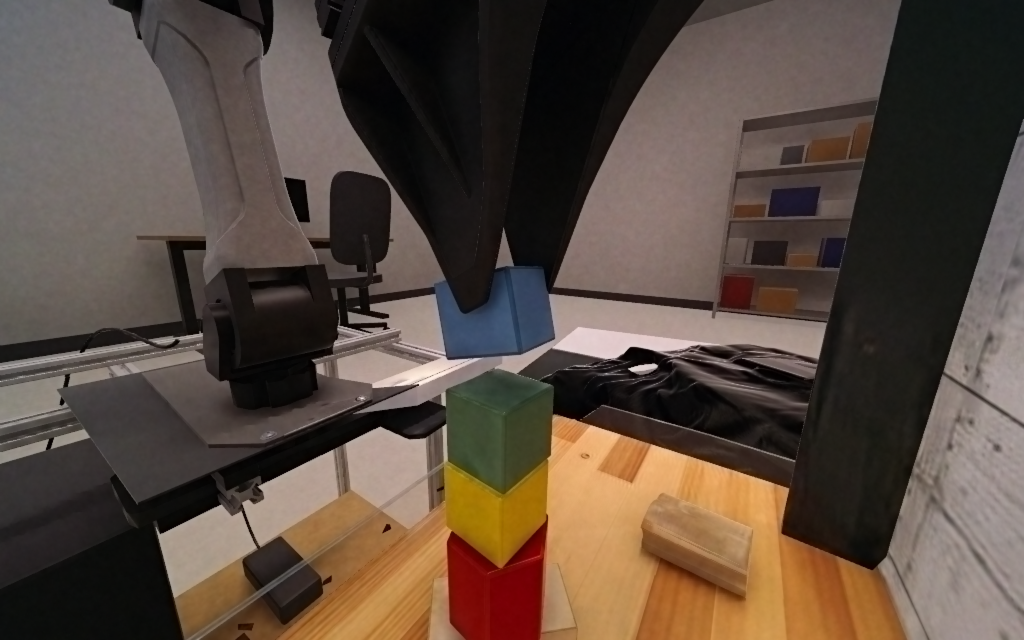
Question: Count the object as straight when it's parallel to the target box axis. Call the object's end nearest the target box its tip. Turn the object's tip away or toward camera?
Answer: away
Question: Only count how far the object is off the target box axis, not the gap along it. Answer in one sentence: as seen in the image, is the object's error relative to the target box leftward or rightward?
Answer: Its error is rightward.
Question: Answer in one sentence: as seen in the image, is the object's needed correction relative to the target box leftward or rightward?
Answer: Its needed correction is leftward.
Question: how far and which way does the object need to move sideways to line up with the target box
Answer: 0.7 mm left
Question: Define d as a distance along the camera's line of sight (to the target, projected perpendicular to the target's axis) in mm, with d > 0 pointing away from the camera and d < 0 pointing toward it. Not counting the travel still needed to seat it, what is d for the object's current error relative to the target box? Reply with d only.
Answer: 1.5
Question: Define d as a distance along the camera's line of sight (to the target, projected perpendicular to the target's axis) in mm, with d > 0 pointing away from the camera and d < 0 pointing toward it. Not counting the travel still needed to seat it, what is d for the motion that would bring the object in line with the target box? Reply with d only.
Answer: -1.5
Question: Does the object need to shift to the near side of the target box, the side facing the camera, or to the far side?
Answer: near
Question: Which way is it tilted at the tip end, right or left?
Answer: right
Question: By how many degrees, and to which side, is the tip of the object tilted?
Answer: 10° to the right
